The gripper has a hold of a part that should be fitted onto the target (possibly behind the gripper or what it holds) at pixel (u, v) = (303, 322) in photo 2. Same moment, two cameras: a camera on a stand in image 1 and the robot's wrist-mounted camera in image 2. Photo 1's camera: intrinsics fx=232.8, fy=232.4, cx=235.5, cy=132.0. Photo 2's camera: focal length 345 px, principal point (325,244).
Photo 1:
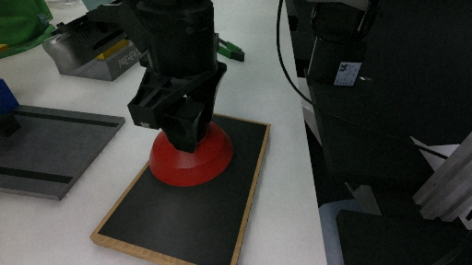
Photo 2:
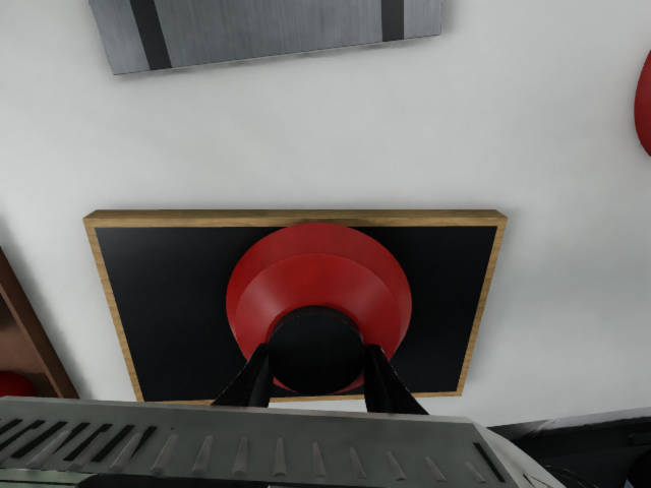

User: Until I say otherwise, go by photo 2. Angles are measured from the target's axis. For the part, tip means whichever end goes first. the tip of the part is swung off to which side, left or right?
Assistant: right
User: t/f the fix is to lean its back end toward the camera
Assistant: false
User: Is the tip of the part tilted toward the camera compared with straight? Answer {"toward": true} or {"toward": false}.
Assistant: {"toward": false}
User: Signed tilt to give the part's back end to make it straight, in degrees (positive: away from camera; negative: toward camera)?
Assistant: +4.7°
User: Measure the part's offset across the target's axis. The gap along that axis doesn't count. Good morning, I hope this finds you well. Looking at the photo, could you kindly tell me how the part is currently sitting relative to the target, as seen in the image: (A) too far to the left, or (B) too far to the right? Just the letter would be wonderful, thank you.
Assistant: B
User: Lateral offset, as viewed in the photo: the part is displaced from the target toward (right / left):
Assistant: Right
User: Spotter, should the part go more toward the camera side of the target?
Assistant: No
